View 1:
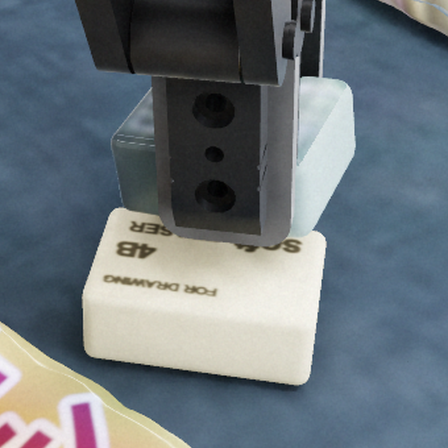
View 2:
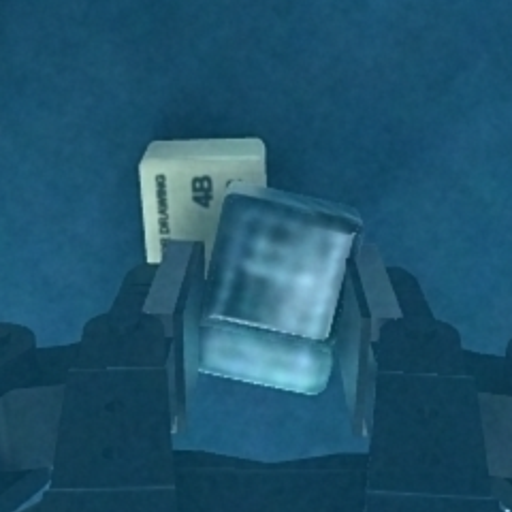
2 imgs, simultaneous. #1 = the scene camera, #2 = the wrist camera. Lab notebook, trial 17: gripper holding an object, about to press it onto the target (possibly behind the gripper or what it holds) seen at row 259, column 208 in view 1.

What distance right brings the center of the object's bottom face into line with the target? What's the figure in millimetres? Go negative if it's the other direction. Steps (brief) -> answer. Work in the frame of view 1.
Leading end at (239, 185), target at (208, 259)
Gap along the axis ≈ 6.1 mm
Pushed straight on, it lands at (238, 211)
Its miss has a component of 27.2 px right
Scale that way ≈ 5.59 px/mm
Offset = 27.2 / 5.59 = 4.9 mm
So: -4.9

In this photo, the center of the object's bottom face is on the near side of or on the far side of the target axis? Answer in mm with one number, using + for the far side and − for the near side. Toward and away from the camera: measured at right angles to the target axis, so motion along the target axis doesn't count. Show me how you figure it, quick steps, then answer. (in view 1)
View 1: leading end at (239, 185), target at (208, 259)
View 2: leading end at (275, 274), target at (205, 249)
Let g be the gap along the axis, d the offset away from view 1's camera, and s the offset to the right in view 1
s ≈ 4.9 mm
In view 1 it looks 13.7 mm out along the axis: 0.77 g + 0.64 d - 0.01 s = 13.7
In view 2 it looks 14.9 mm across the axis (right is positive): 0.95 d + 0.3 s = 14.9
Solving: g = 6.1 mm, d = 14.1 mm
So: 14.1

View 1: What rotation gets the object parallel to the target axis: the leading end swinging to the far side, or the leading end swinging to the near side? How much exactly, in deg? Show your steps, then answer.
Leading end at (239, 185)
10 mm back along its center line: (234, 139)
If it were straight, that would be at (242, 139)
The difference has a component of 0.3 px to the far side
At about 3.22 px/mm, that's 0.3 / 3.22 = 0.1 mm
Its tail end leans asin(0.1 / 10) = 1° that way, so its leading end points to the near side
So: far side, 1°

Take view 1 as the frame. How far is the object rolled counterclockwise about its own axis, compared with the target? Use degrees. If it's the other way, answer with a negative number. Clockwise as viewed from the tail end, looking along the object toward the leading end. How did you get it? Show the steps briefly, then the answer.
Across its leading end, its midline runs from (151, 171) to (333, 199)
Matched to the target, that would run from (144, 185) to (338, 184)
So it's rolled about 14° clockwise
So: -14

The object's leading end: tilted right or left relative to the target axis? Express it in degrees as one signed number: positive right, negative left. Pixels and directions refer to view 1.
9

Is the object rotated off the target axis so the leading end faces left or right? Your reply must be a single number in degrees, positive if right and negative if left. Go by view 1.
9
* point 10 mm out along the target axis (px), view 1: (210, 214)
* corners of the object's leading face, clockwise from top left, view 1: (180, 132), (357, 155), (307, 245), (120, 214)
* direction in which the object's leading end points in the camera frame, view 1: [0.13, 0.79, 0.60]
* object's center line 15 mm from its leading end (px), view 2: (275, 297)
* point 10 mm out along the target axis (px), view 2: (202, 269)
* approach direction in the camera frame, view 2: [0.00, -0.33, 0.94]
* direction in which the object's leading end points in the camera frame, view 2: [0.01, -0.18, 0.98]
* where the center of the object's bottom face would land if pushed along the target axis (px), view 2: (274, 262)
